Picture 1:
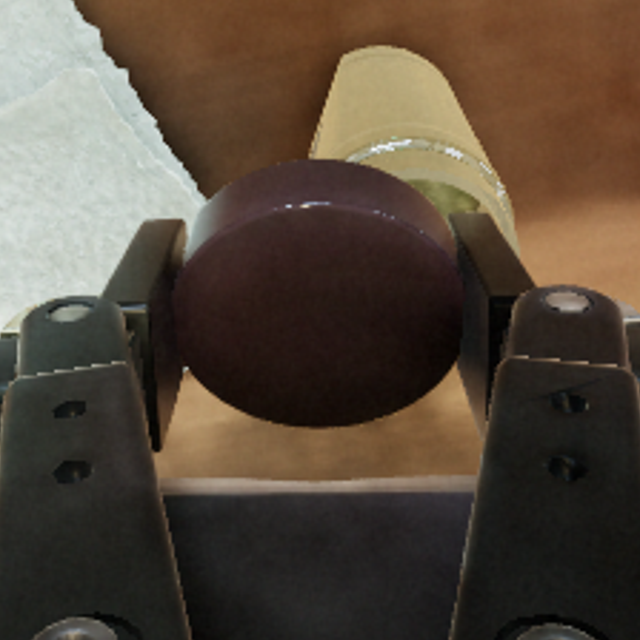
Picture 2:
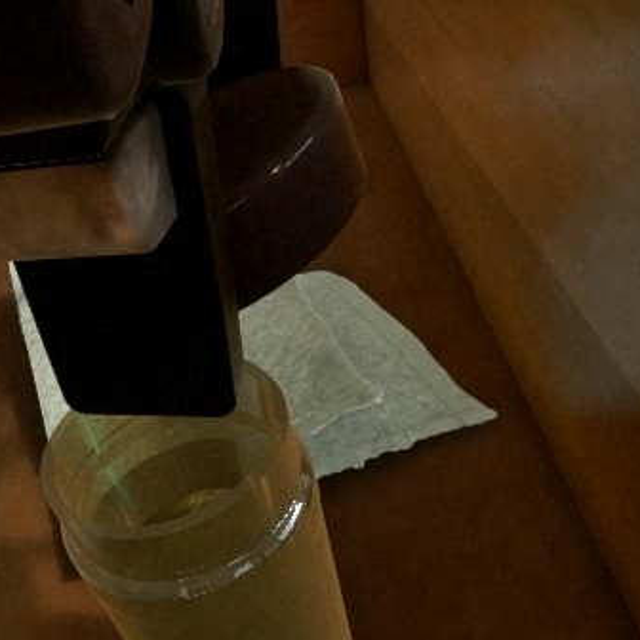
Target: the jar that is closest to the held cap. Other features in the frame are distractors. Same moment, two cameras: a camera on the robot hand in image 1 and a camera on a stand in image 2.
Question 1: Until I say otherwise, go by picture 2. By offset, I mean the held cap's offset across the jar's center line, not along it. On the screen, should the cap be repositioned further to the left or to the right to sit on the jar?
It should be repositioned further to the left.
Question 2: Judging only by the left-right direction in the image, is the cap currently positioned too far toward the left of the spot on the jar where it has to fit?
No
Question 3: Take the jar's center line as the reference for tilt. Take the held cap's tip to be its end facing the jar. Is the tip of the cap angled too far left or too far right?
Too far right
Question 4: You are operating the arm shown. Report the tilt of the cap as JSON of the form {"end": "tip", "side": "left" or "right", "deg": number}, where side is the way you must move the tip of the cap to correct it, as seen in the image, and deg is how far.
{"end": "tip", "side": "left", "deg": 10}
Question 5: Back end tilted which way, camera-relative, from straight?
Away from the camera.
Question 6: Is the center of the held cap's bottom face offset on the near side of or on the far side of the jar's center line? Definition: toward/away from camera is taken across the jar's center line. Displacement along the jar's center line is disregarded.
Far side
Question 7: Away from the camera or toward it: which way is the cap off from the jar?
away
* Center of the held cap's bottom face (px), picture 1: (317,276)
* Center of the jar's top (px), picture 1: (413,266)
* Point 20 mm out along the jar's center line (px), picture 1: (425,323)
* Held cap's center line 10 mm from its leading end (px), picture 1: (318,318)
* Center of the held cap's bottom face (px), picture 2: (206,241)
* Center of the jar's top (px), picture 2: (157,434)
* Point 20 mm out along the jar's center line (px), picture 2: (113,326)
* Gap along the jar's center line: 21 mm
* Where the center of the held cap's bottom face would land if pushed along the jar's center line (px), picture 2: (237,356)
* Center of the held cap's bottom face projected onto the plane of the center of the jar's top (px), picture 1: (317,222)
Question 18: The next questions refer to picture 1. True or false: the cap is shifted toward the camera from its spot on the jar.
True
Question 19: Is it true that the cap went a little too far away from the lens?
No
